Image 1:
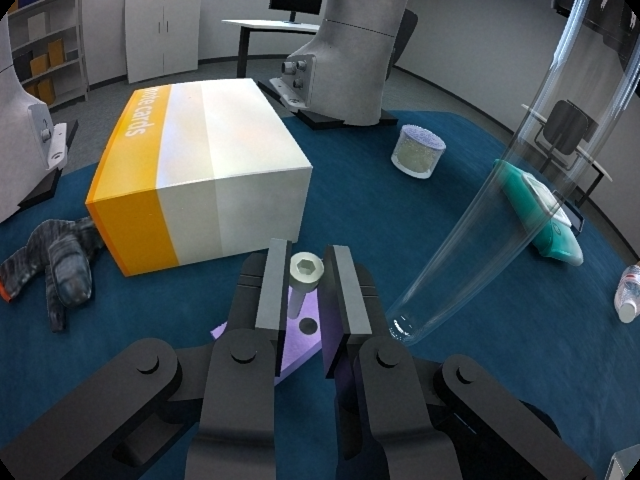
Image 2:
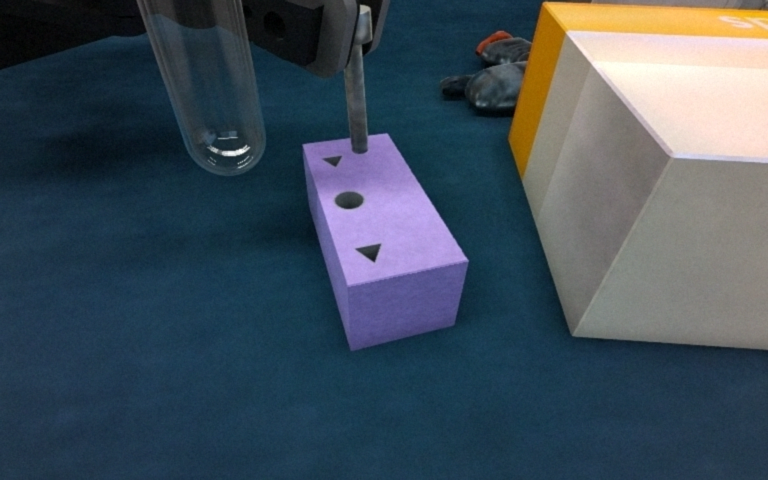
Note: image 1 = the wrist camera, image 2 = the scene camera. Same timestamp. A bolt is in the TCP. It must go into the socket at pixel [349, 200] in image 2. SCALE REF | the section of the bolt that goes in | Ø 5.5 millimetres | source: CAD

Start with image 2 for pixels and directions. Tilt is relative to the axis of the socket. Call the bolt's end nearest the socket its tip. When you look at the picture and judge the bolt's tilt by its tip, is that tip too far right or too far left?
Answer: The tip is too far right.
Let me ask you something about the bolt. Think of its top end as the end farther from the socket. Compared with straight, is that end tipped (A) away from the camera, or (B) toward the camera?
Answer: A
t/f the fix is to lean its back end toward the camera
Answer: true
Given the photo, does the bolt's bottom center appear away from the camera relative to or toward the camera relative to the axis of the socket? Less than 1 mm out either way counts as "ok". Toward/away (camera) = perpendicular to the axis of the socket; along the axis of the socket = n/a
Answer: away
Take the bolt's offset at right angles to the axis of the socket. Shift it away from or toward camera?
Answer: Toward
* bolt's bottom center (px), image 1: (292, 314)
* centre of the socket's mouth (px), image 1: (308, 326)
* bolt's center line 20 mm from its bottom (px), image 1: (298, 295)
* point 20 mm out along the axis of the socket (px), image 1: (315, 308)
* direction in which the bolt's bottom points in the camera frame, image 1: [-0.19, 0.60, 0.78]
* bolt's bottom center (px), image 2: (360, 150)
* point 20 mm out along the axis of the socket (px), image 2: (347, 147)
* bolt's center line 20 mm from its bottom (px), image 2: (355, 90)
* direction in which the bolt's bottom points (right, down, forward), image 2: [0.04, 0.76, 0.65]
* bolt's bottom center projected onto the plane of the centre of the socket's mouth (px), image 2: (360, 185)
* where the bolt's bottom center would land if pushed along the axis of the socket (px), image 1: (289, 325)
